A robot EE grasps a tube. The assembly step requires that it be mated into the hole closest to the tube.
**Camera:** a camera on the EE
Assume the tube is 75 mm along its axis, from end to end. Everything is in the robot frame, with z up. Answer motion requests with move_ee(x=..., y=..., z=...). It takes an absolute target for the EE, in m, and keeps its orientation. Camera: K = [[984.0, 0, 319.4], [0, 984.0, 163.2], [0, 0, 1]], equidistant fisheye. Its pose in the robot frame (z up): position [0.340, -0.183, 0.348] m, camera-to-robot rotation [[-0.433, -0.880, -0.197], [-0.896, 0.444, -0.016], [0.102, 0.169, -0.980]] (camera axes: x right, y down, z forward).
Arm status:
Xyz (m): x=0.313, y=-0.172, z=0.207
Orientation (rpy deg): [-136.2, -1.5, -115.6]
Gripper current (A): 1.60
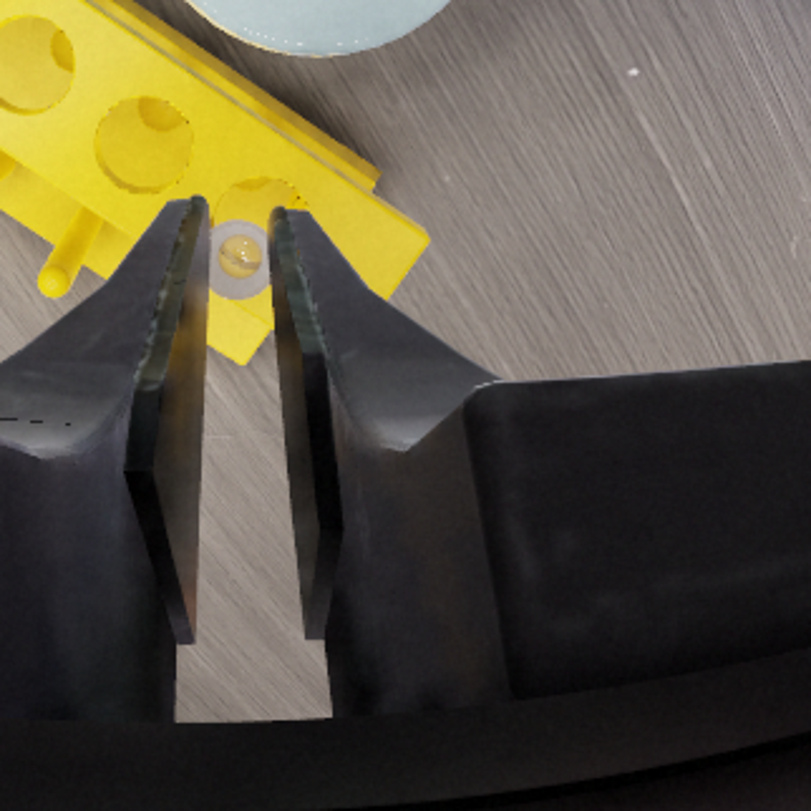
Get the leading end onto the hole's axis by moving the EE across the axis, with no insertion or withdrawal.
move_ee(x=0.317, y=-0.179, z=0.207)
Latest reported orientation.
[-136.2, -1.5, -115.6]
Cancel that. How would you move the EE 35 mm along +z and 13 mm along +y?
move_ee(x=0.313, y=-0.159, z=0.242)
